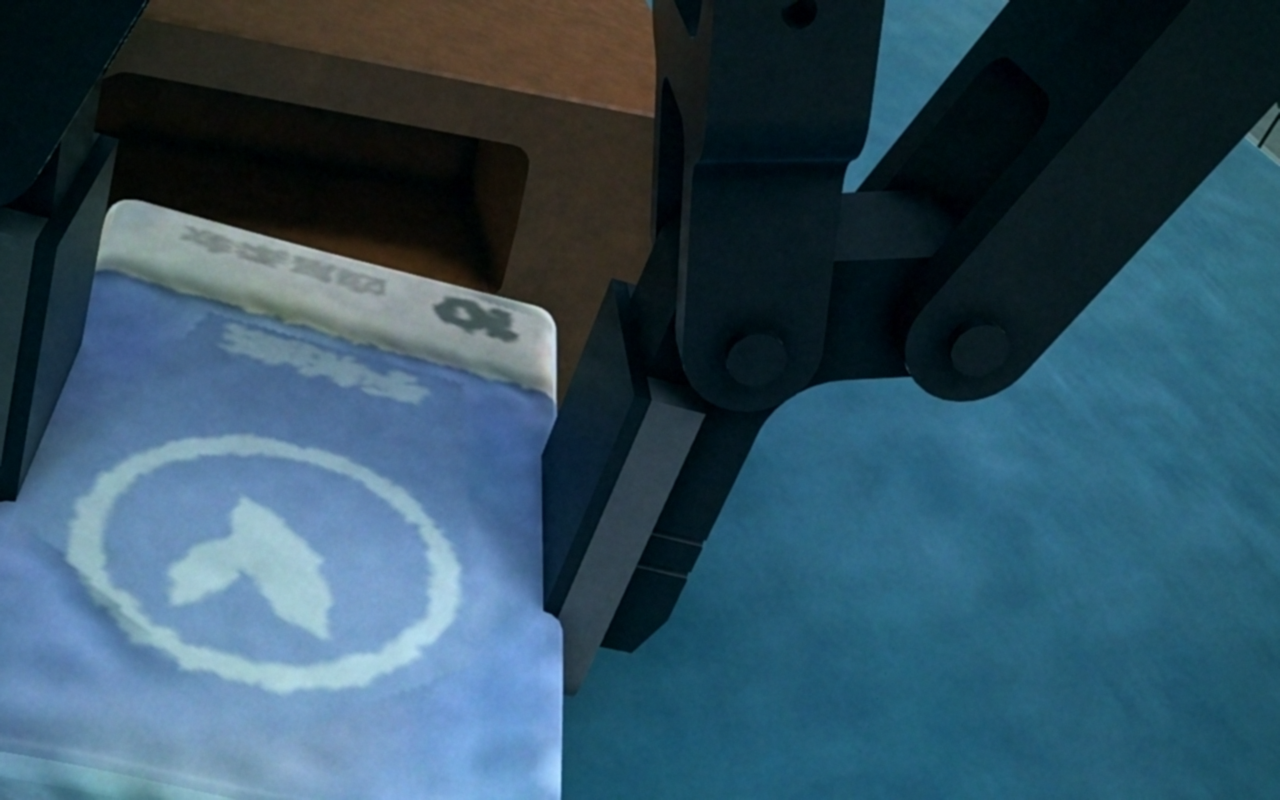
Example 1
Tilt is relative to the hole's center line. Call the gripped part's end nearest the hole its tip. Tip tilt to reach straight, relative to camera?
4° toward the camera.
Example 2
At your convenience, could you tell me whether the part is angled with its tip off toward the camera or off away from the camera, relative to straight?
Away
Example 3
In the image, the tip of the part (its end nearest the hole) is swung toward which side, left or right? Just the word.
right
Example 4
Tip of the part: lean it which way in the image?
Left
